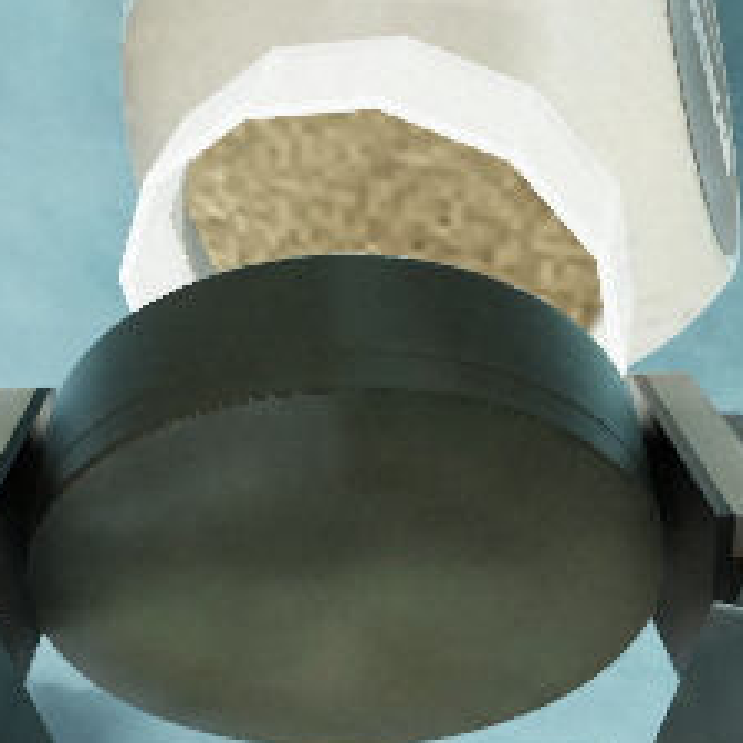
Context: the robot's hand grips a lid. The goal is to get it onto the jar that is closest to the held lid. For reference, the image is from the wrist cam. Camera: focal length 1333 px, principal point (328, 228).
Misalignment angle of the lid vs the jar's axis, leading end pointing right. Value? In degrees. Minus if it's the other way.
-15.9
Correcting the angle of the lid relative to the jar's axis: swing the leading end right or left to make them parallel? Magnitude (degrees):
Right, 15.9 degrees
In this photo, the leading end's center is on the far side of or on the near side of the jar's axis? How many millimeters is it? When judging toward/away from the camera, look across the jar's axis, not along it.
Far side, 10.9 mm
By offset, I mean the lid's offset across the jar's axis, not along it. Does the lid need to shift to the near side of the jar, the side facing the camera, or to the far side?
near
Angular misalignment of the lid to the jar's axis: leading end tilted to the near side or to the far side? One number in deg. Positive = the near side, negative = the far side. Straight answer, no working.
3.7
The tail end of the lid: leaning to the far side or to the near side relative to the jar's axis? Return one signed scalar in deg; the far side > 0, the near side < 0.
3.7
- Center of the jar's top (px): (363, 322)
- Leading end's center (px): (342, 464)
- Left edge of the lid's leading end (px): (47, 428)
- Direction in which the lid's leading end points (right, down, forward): [-0.01, -0.67, 0.74]
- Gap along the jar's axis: 11.3 mm
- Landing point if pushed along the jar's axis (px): (364, 397)
